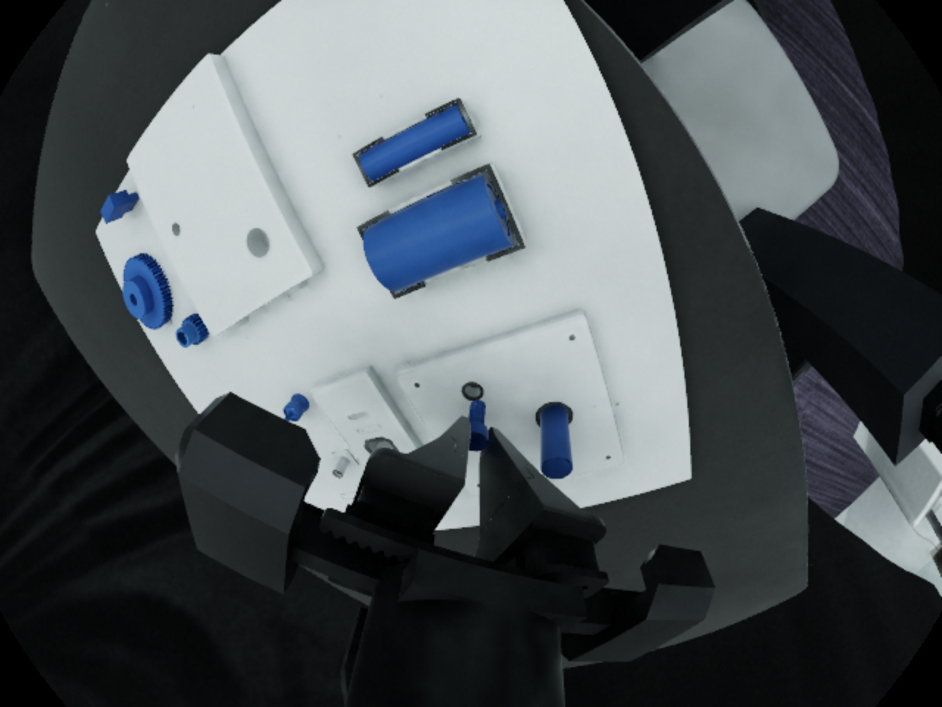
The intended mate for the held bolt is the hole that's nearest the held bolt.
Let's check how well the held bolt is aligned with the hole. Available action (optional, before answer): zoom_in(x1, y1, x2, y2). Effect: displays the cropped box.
zoom_in(420, 340, 570, 490)
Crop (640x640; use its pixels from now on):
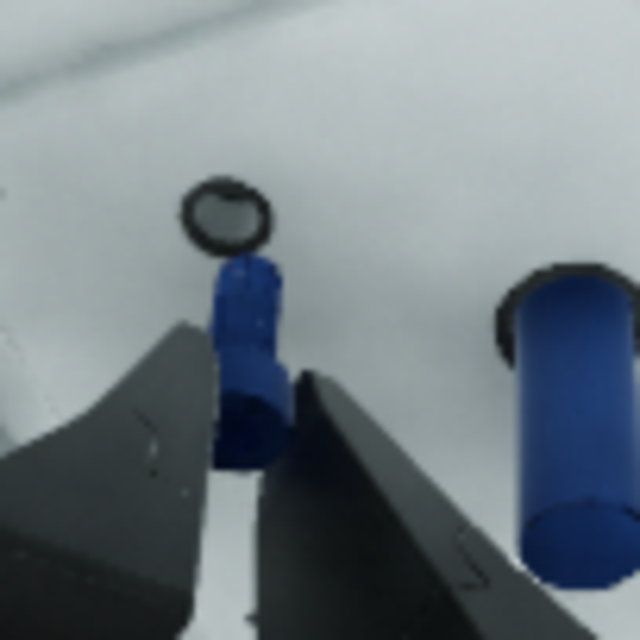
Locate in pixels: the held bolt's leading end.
(249, 279)
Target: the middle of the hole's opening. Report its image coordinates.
(226, 218)
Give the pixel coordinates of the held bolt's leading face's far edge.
(243, 305)
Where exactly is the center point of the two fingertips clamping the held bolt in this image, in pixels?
(251, 374)
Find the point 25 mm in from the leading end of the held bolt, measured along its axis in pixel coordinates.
(235, 413)
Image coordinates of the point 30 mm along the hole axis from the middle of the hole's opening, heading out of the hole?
(190, 369)
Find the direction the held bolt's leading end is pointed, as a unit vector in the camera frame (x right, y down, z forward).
[0.08, -0.49, 0.87]
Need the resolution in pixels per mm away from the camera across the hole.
6.1
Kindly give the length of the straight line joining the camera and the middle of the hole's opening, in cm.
20.7 cm
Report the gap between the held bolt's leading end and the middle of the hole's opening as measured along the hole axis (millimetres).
11.0 mm
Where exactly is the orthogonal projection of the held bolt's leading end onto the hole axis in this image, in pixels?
(214, 270)
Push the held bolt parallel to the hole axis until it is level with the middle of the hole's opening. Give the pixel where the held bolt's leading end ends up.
(260, 228)
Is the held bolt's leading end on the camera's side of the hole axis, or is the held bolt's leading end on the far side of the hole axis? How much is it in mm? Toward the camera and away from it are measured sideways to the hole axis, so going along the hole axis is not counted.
far side, 0.3 mm
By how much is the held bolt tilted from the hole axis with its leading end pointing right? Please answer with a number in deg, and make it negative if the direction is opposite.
-4
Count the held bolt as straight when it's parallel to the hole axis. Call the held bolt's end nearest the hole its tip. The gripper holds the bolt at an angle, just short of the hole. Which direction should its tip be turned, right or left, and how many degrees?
Right, 4 degrees
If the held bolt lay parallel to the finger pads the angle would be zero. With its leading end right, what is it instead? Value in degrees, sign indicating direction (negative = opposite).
0
